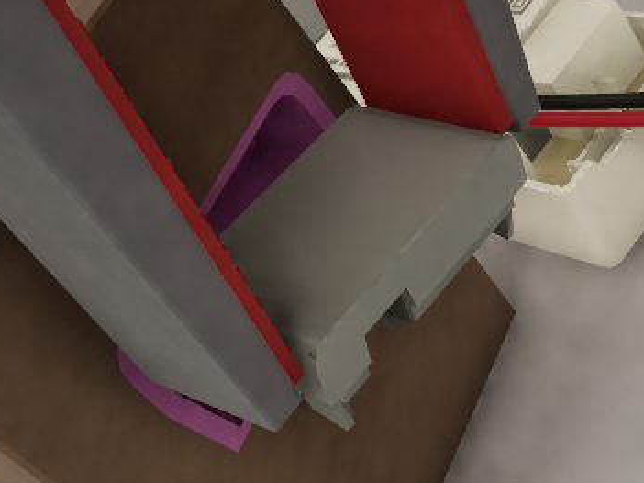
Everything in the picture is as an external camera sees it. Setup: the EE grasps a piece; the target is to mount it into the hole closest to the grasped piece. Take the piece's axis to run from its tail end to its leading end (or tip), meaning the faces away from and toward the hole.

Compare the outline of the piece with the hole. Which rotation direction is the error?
Clockwise
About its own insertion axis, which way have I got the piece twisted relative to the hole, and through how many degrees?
Clockwise, through 10 degrees.
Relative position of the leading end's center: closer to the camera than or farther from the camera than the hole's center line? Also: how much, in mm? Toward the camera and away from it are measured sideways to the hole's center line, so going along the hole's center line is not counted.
Closer, 1.4 mm
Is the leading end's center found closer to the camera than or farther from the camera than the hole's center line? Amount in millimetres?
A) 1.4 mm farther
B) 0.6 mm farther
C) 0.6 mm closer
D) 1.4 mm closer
D
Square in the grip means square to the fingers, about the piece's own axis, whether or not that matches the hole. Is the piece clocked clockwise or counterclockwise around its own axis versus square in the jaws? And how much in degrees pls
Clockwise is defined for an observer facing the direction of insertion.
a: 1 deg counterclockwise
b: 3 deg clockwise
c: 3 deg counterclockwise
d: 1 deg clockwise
b
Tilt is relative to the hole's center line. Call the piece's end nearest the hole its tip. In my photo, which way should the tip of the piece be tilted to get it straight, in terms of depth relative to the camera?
Away from the camera
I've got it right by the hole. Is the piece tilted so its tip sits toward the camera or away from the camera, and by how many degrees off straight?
Tip toward the camera, 2°
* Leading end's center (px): (287,238)
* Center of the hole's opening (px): (259,258)
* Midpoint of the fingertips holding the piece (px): (343,228)
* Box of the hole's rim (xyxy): [138, 97, 356, 427]
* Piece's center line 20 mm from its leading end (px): (406,276)
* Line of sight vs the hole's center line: 44 deg
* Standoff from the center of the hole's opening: 6.7 mm
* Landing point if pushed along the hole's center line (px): (251,239)
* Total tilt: 15 deg
